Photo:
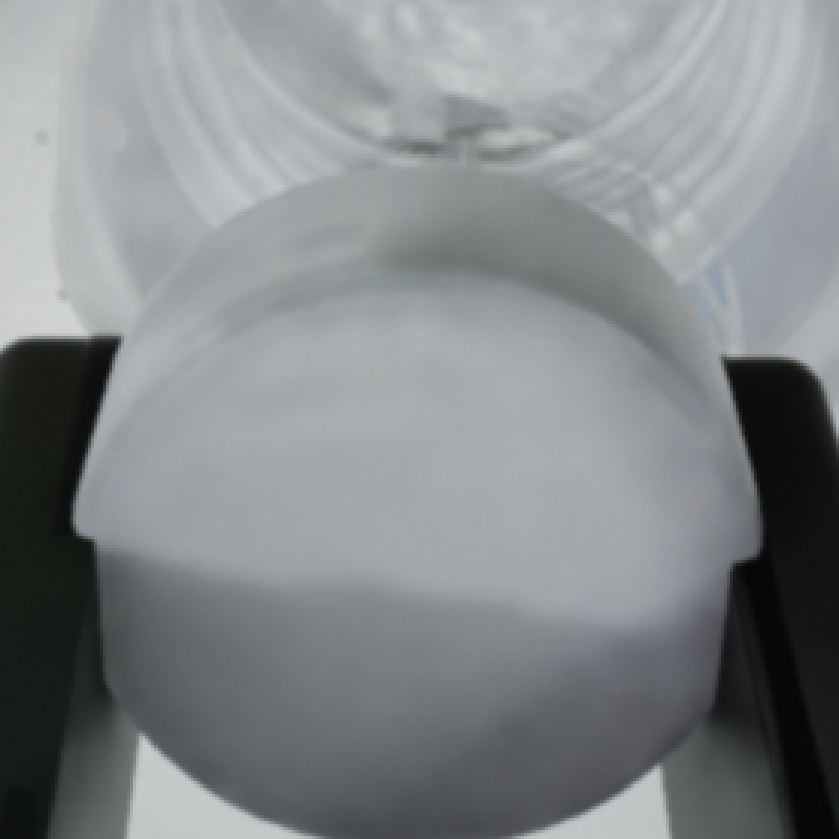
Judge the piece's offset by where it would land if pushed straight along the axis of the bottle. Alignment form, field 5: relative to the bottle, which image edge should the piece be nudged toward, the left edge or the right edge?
Right edge
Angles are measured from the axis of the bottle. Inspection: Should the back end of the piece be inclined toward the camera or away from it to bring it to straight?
The back end should be inclined 7° toward the camera.
